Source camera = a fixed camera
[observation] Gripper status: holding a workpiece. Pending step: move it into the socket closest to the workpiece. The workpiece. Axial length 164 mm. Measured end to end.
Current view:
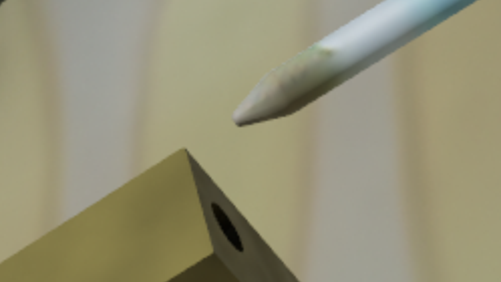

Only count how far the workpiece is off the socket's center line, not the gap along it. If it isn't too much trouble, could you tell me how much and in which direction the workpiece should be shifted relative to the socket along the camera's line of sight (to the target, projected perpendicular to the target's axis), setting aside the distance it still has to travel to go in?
2.4 mm away from the camera
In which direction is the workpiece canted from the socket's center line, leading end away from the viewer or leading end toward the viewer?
toward
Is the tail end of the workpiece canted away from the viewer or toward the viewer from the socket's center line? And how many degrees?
away, 12°
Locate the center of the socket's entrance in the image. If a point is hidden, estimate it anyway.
(227, 227)
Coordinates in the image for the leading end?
(234, 122)
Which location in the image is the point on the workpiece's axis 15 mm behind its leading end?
(344, 51)
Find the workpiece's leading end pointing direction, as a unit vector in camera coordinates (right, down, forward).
[-0.84, 0.54, 0.05]
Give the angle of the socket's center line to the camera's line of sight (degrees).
78°
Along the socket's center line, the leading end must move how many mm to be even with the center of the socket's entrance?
7.8 mm
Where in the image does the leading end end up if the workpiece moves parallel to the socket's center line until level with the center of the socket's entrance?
(178, 157)
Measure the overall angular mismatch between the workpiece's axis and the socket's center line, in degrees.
12°
